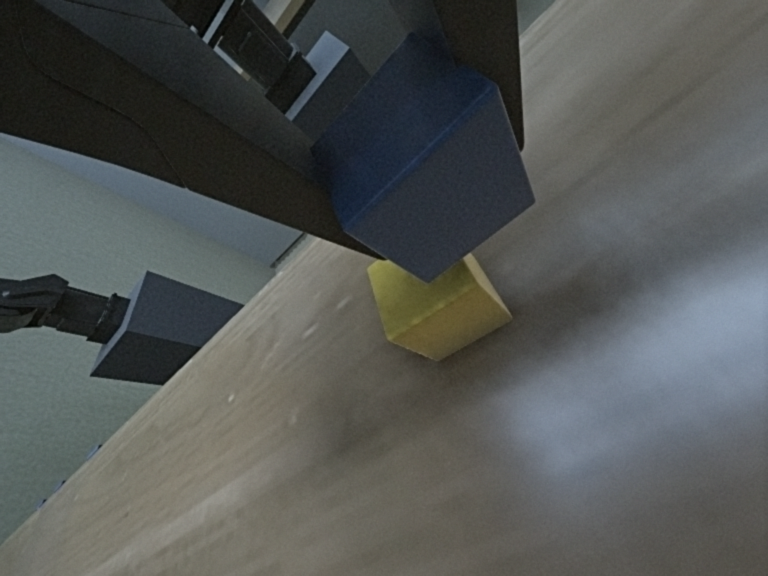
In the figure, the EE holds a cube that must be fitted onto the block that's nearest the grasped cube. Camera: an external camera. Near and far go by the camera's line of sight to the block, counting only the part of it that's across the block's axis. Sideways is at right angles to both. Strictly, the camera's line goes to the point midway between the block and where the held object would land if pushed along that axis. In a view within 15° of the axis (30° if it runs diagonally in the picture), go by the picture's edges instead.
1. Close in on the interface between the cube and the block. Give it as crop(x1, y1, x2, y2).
crop(260, 60, 720, 520)
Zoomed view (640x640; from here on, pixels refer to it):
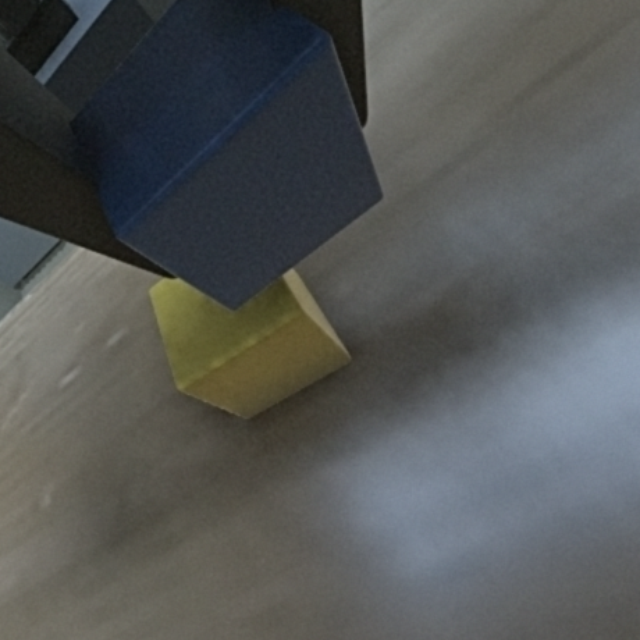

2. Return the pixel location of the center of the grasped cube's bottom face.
[263, 209]

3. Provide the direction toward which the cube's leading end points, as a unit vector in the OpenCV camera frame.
[0.58, 0.29, 0.76]

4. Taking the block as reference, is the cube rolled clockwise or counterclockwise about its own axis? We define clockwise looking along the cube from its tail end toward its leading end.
Counterclockwise

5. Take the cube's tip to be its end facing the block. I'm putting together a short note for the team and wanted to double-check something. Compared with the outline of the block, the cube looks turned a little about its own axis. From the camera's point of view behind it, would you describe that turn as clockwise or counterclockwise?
Counterclockwise

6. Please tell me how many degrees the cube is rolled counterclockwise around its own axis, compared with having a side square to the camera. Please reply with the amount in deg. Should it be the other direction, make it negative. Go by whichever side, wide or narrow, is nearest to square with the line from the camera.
-1

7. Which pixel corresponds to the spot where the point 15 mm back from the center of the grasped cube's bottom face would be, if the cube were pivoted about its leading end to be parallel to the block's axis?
[210, 144]

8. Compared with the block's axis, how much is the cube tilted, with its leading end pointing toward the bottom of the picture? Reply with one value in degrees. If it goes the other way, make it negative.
-1

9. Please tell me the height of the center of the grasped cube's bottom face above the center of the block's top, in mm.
12 mm

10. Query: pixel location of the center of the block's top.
[211, 298]

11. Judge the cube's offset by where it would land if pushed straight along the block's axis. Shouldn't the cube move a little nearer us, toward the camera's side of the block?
No

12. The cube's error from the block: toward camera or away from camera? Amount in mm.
Toward camera, 6 mm.

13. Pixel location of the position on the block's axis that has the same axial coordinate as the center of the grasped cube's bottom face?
[174, 270]

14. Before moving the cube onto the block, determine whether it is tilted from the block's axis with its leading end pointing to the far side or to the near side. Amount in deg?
Far side, 7°

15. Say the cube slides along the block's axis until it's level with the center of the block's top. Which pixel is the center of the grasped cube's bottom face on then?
[293, 246]
